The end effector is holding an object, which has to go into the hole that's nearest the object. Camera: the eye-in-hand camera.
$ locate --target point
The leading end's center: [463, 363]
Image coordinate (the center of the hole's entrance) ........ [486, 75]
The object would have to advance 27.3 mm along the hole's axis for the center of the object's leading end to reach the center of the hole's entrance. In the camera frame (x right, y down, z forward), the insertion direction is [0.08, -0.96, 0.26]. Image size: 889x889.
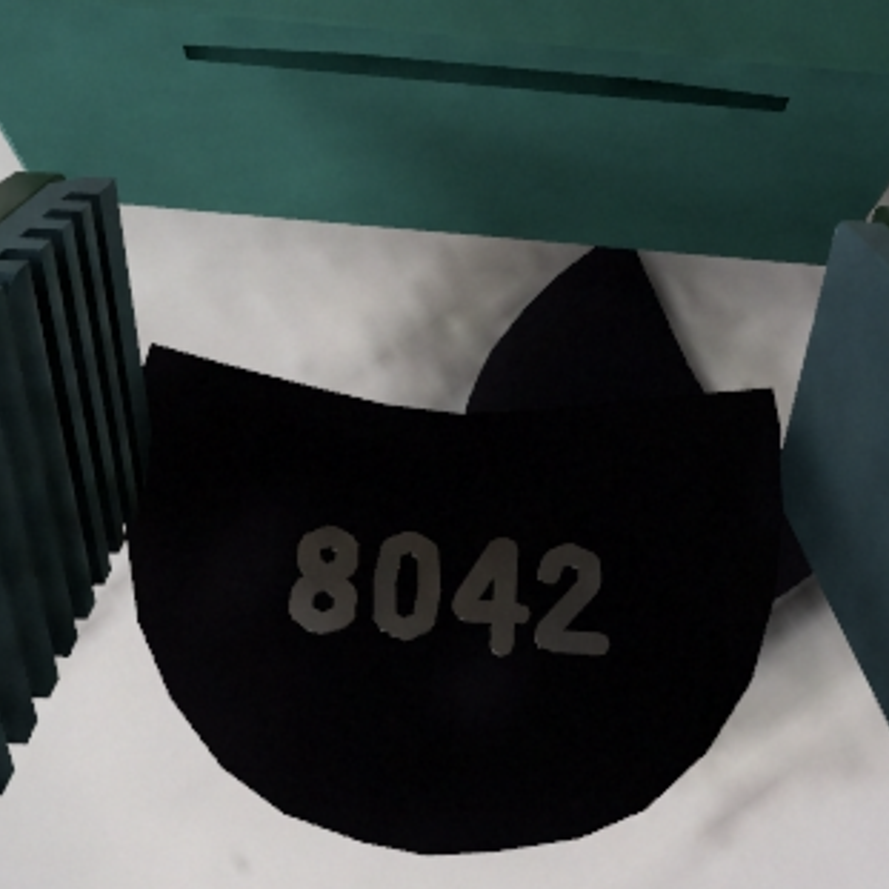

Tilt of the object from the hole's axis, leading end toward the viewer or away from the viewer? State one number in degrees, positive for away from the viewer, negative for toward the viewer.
1

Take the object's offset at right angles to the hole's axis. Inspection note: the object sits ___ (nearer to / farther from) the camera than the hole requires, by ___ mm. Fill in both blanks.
Farther from, 2 mm

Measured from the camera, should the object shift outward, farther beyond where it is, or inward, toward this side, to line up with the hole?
Inward

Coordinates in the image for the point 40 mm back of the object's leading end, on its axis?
[421, 853]

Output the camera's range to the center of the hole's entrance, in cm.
10.3 cm

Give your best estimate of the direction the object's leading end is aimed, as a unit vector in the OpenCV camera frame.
[0.08, -0.96, 0.28]

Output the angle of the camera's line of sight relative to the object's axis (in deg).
63°

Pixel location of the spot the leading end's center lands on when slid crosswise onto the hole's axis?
[461, 352]

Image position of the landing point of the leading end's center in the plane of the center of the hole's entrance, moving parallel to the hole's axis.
[488, 91]
